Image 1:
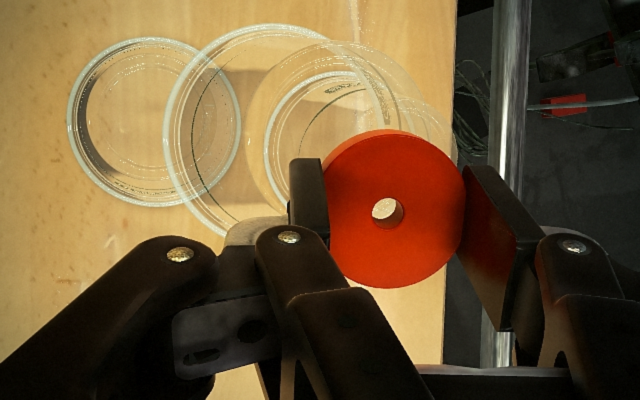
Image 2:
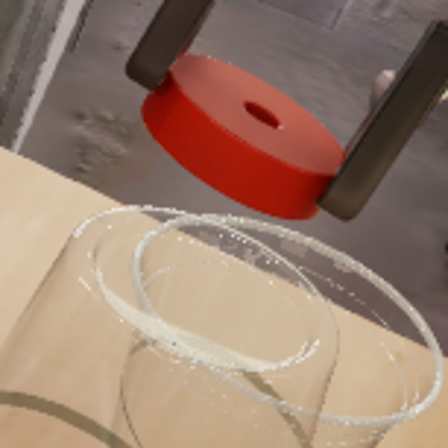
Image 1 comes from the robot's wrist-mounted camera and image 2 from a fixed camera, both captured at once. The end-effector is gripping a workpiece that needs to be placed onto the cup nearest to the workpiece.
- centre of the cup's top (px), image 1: (339, 138)
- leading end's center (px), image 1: (383, 203)
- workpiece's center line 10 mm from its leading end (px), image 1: (390, 213)
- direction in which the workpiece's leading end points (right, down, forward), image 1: [-0.08, -0.22, 0.97]
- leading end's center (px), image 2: (229, 158)
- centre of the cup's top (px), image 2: (201, 300)
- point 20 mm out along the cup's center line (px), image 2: (243, 208)
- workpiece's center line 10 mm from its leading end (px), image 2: (258, 113)
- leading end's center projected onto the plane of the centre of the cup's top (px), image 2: (190, 247)
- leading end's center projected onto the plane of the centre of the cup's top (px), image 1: (361, 196)

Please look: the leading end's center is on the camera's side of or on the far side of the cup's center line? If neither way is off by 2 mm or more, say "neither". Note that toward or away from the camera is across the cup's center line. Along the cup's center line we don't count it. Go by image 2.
far side

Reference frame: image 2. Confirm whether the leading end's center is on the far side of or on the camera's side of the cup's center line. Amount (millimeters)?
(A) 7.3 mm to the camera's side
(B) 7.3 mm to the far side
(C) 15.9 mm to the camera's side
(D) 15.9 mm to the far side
D

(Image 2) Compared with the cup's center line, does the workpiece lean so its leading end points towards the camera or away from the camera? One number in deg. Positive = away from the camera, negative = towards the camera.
-8
